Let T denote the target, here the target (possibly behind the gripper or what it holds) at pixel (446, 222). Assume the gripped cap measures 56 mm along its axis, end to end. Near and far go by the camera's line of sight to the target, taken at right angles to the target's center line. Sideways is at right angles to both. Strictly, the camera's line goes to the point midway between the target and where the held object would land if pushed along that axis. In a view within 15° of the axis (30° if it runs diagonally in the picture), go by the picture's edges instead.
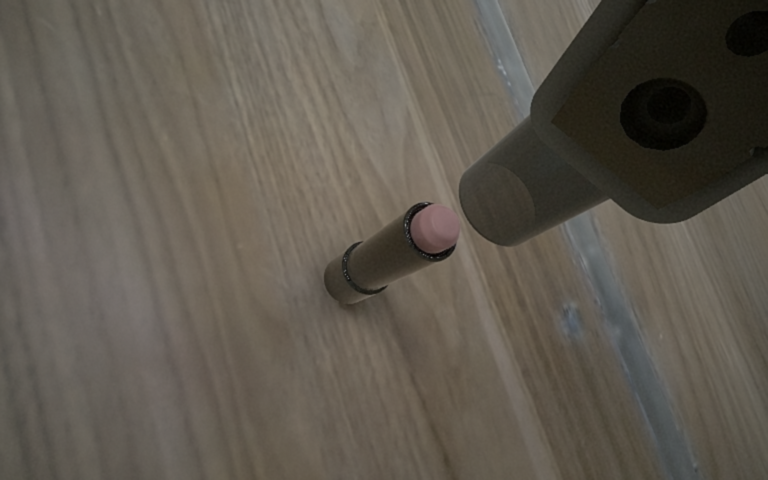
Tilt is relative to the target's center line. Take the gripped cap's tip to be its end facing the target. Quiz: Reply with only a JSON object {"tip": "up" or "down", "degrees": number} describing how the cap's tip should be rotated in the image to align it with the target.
{"tip": "up", "degrees": 4}
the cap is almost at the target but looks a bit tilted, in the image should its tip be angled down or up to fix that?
its tip should be angled up.
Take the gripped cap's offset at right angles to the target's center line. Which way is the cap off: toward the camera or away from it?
Toward the camera, 1.7 mm.
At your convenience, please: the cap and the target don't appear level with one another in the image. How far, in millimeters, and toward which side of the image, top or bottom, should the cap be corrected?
Toward the top, 1.8 mm
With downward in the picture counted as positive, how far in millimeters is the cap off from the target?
+1.8 mm
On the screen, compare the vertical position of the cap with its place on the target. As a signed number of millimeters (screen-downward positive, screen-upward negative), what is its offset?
+1.8 mm
